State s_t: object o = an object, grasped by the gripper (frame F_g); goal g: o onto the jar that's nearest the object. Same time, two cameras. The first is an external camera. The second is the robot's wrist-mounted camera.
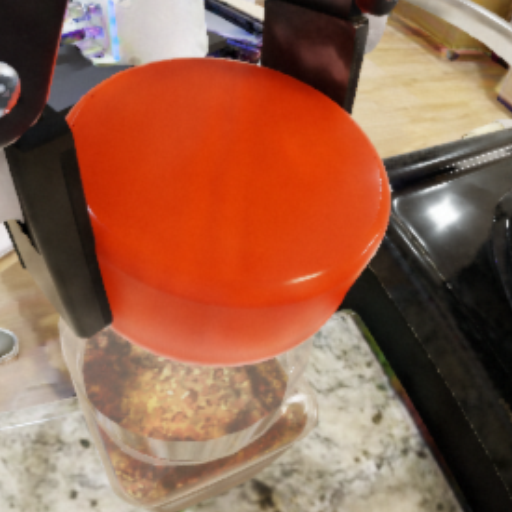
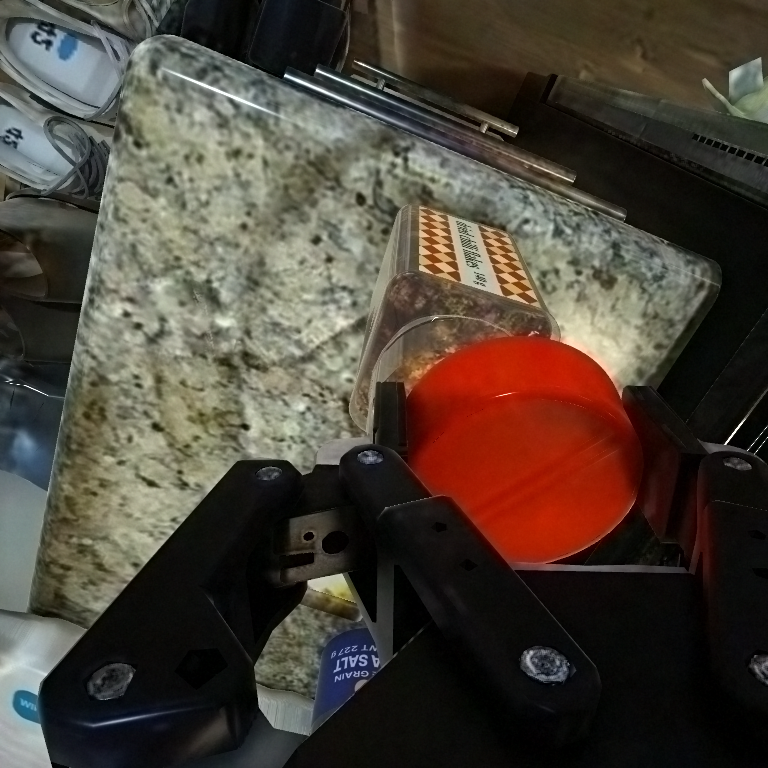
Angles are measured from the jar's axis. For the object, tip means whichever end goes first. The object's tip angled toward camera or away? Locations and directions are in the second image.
toward
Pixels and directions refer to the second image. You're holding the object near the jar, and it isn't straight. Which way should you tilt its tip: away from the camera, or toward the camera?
away
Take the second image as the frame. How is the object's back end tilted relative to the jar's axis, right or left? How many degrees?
Right, 1°
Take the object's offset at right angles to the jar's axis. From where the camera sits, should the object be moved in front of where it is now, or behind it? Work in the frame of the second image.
behind
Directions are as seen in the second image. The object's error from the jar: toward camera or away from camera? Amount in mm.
Toward camera, 4.1 mm.
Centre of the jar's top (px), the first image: [186, 314]
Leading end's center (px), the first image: [212, 226]
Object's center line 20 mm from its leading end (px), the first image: [230, 149]
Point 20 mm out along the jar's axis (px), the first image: [188, 252]
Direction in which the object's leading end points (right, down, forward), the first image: [-0.12, 0.66, 0.75]
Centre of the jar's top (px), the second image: [456, 431]
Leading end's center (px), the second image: [508, 432]
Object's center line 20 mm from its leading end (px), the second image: [521, 483]
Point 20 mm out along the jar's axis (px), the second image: [461, 472]
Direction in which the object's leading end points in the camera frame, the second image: [0.01, -0.54, 0.84]
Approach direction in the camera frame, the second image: [0.04, -0.46, 0.89]
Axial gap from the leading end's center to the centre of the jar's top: 11.3 mm
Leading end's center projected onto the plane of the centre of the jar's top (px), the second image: [503, 410]
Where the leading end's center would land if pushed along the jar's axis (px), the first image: [208, 260]
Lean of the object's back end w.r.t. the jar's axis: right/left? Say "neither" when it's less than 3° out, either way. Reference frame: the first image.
Right
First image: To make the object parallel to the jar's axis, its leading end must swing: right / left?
Right
